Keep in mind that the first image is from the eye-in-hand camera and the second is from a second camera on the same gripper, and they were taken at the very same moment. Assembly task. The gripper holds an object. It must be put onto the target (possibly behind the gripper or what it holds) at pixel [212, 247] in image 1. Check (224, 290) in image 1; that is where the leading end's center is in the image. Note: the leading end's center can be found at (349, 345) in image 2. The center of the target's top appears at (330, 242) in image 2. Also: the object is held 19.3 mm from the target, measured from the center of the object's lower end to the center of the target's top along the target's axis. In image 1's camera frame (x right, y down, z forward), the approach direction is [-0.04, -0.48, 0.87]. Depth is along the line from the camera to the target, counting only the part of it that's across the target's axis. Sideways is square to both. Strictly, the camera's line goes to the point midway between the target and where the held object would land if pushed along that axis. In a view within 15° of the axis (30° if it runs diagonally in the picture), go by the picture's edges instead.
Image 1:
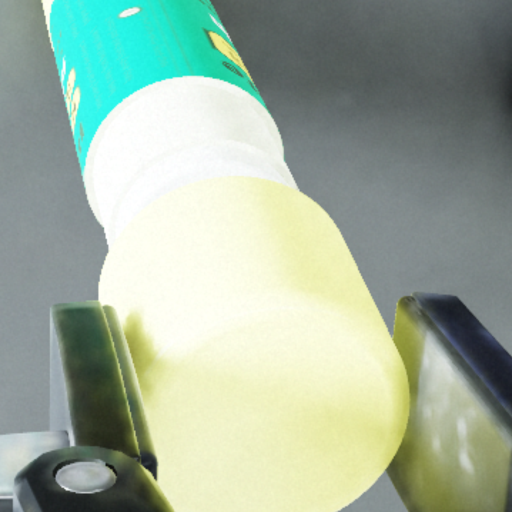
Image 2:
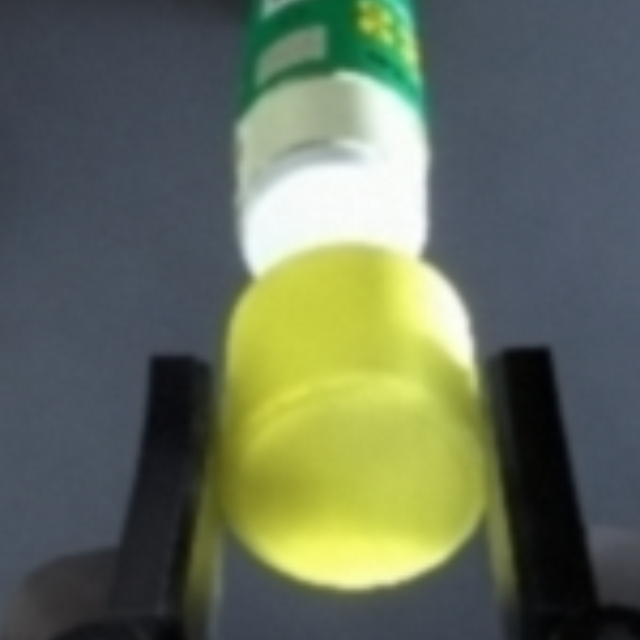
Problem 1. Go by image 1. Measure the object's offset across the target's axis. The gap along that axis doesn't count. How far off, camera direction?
4.5 mm too close to the camera.
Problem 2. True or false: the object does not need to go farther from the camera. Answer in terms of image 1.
False
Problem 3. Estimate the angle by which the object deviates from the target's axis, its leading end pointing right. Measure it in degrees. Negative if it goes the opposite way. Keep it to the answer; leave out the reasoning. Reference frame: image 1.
1
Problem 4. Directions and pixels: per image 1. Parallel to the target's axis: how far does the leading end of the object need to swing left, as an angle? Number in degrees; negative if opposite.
1
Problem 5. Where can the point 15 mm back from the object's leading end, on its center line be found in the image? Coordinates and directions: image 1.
(245, 354)
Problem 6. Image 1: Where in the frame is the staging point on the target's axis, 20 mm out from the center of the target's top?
(240, 320)
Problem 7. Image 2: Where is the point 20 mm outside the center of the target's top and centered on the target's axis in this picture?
(331, 323)
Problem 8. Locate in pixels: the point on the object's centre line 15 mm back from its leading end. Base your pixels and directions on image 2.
(351, 415)
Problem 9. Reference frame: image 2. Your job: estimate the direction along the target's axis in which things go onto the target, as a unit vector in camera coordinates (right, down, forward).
[0.01, -0.52, 0.86]
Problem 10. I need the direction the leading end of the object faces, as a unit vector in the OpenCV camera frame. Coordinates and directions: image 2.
[0.00, -0.51, 0.86]
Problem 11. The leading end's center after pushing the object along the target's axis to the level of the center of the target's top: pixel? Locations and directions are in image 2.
(347, 266)
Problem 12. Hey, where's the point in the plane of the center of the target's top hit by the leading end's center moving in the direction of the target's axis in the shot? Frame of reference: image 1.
(198, 220)
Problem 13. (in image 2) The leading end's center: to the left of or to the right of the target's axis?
Right
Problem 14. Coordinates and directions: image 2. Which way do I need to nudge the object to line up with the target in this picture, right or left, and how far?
Left, 2.3 mm
